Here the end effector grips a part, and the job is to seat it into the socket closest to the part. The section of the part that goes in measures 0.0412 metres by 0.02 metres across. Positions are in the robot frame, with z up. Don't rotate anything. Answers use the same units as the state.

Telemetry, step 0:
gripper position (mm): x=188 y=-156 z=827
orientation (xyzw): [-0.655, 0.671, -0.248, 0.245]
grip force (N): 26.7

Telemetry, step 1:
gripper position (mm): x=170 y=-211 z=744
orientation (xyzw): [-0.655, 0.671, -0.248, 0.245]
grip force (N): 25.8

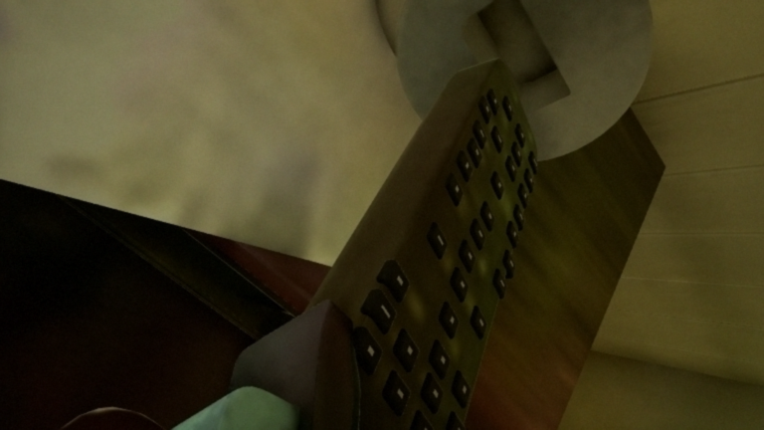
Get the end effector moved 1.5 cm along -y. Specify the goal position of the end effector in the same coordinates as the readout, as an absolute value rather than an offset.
x=170 y=-226 z=744
